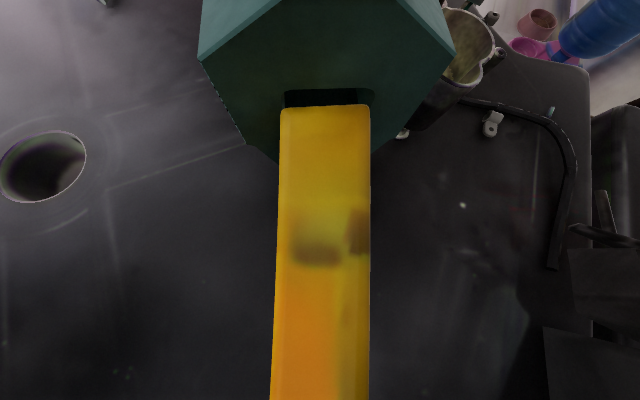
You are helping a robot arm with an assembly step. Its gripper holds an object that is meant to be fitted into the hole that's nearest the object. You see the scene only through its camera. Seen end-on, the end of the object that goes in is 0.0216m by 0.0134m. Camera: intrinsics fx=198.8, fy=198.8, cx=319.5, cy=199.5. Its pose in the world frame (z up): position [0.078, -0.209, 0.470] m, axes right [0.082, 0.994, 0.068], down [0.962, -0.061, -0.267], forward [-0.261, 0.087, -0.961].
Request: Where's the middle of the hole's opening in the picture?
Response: [326, 111]
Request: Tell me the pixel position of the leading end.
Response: [326, 115]
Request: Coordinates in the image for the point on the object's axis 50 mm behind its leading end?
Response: [315, 323]
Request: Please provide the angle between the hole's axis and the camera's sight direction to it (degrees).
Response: 51°
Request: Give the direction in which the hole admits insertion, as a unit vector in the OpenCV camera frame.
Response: [-0.08, -0.96, 0.26]
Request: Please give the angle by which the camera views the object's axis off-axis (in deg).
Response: 62°
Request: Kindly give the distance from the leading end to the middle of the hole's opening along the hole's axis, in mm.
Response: 2.5 mm
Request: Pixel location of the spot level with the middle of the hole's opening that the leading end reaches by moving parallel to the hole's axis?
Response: [325, 106]
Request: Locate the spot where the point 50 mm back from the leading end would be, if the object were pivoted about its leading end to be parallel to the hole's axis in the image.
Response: [350, 343]
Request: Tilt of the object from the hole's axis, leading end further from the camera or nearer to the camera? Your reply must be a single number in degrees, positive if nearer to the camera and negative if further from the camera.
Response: +10
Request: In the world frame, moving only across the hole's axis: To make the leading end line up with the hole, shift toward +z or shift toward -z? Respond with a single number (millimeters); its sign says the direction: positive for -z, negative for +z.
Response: +1.6
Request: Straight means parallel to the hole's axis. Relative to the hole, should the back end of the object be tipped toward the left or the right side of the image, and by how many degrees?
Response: Toward the right side, 9 degrees
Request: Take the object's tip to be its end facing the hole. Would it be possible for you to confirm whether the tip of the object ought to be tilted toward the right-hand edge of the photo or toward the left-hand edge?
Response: It ought to be tilted toward the left-hand edge.
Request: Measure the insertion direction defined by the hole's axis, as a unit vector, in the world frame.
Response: [-1.00, 0.00, 0.00]
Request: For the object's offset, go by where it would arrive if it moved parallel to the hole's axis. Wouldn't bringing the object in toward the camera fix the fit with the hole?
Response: No
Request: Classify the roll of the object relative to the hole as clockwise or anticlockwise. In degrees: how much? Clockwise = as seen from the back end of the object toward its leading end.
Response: Anticlockwise, 8°
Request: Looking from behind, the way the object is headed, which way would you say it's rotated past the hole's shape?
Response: Counterclockwise.
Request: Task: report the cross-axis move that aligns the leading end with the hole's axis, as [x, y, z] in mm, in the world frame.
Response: [0.0, 0.6, -1.6]
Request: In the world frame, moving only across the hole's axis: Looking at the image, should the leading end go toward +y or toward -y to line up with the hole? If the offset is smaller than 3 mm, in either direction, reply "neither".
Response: neither
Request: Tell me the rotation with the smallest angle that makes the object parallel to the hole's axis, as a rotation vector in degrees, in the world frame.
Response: [0, -11, 7]
